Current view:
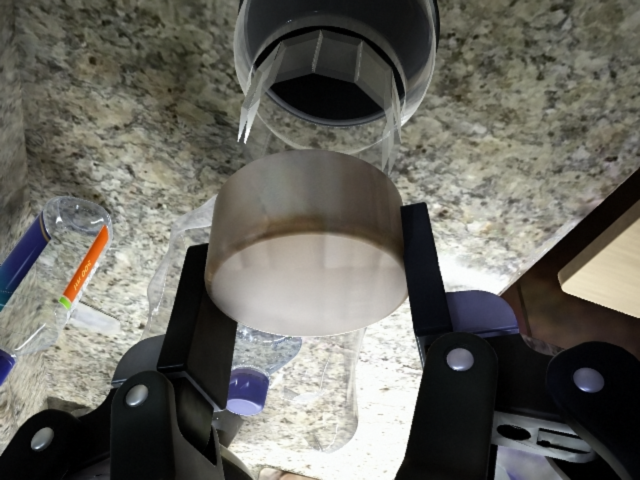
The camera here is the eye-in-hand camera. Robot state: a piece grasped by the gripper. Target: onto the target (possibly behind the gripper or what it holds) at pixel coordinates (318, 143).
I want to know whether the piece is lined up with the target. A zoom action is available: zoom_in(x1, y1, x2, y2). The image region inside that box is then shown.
zoom_in(110, 60, 460, 410)
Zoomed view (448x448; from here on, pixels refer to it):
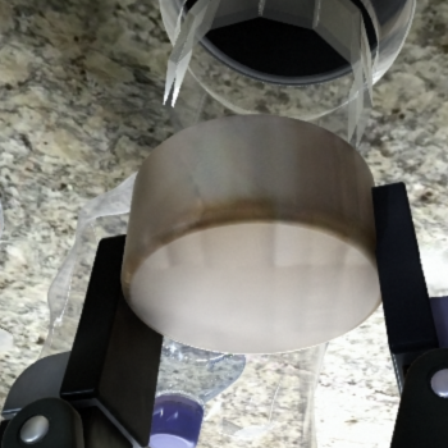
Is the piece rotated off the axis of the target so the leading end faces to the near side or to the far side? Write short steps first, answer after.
If it were straight, the piece would be seen about 43° from end-on
It's seen about 50° from end-on
Its rear end leans 50 - 43 = 7° to the far side, so its leading end points to the near side
Answer: near side
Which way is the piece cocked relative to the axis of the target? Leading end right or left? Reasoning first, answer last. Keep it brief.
Leading end at [254, 202]
20 mm back along its center line: [255, 284]
If it were straight, that would be at [242, 275]
The difference has a component of 15.2 px right
At about 5.38 px/mm, that's 15.2 / 5.38 = 2.8 mm
Its rear end leans asin(2.8 / 20) = 8° that way, so its leading end points left
Answer: left
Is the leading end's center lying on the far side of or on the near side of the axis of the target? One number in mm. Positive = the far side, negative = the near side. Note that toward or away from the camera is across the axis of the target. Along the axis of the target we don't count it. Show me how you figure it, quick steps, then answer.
Leading end at [254, 202], target at [266, 107]
Gap along the axis ≈ 14.0 mm
Pushed straight on, it lands at [262, 159]
Its miss has a component of 52.2 px to the far side
Scale that way ≈ 3.77 px/mm
Offset = 52.2 / 3.77 = 13.8 mm
Answer: 13.8
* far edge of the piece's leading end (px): [241, 268]
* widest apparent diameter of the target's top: 209 px
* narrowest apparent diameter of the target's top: 175 px
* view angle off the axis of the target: 35 degrees
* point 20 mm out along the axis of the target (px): [255, 169]
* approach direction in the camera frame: [0.10, -0.71, 0.70]
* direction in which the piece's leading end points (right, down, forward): [-0.02, -0.80, 0.60]
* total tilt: 10 degrees
